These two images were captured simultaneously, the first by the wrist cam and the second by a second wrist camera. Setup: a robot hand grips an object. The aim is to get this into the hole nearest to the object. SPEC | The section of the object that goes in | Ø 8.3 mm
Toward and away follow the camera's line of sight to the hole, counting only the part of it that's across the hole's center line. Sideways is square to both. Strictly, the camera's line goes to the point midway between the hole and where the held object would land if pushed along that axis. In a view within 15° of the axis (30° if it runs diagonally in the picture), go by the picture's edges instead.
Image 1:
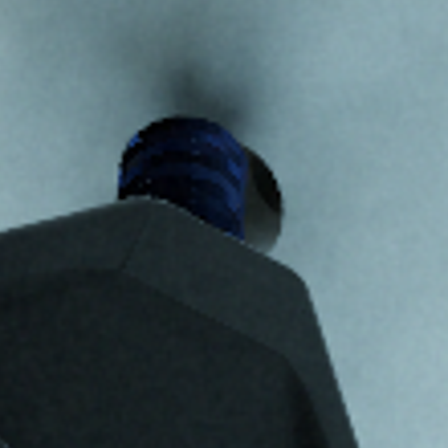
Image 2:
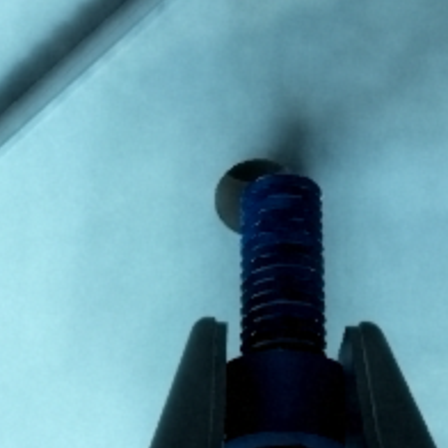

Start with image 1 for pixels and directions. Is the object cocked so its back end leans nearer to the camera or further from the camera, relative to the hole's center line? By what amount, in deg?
11° nearer

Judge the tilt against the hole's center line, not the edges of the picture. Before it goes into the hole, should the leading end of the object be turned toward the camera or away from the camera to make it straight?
toward

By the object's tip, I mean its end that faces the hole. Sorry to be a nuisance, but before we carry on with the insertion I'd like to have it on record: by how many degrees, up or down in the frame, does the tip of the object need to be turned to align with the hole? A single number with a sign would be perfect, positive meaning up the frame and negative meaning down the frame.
-32°

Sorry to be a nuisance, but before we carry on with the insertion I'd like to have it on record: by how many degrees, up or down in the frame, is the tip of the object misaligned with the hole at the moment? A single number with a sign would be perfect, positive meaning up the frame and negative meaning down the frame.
+32°
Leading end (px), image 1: (183, 165)
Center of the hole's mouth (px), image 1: (219, 205)
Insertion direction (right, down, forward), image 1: [0.46, -0.21, 0.86]
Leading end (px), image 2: (281, 192)
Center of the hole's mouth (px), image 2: (257, 198)
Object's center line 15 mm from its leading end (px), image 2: (281, 324)
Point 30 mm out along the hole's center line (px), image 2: (274, 350)
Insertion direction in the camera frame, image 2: [-0.01, -0.39, 0.92]
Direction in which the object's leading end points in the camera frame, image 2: [0.03, -0.83, 0.55]
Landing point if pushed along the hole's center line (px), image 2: (278, 174)
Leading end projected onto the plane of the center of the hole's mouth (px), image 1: (212, 153)
